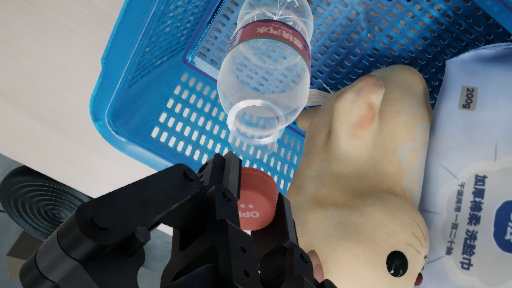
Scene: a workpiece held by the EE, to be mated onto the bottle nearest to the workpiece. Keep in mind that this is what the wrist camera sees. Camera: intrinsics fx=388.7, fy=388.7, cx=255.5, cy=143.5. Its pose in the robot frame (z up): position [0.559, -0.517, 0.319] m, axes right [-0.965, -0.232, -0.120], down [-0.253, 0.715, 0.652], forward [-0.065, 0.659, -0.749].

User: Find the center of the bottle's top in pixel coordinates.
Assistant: [255, 123]
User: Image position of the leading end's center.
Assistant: [249, 189]
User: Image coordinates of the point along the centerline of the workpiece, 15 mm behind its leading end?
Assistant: [244, 211]
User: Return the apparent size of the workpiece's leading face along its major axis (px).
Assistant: 58 px
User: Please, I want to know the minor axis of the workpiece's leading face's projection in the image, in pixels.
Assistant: 43 px
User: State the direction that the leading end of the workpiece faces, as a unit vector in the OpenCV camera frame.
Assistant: [0.14, -0.58, 0.80]
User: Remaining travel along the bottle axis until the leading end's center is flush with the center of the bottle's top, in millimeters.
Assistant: 38 mm
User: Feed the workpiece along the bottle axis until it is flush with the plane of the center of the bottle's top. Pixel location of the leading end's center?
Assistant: [258, 140]
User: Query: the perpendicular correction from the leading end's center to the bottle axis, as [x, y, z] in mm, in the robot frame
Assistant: [4.1, -11.2, 0.0]
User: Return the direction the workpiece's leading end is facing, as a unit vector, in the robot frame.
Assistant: [-0.04, 0.09, -1.00]
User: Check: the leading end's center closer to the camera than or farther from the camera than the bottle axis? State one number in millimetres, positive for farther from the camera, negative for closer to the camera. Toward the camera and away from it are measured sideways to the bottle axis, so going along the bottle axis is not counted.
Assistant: 12
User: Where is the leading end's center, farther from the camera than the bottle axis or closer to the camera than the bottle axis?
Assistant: Farther
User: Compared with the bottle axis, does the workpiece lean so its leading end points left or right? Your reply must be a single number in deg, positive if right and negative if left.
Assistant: 1.8
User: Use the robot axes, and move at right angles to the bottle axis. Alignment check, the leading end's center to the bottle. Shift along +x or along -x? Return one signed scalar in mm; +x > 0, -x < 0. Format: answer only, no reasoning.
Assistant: 4
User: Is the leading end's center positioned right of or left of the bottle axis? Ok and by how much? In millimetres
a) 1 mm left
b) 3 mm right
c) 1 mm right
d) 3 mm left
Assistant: b
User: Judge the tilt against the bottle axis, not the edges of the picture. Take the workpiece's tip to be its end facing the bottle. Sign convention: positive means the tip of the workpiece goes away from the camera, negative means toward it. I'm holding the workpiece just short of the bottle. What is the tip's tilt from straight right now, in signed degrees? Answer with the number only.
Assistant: 5.1
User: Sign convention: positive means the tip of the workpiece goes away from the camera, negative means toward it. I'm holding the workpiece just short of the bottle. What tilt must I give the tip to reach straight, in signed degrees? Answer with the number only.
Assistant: -5.1
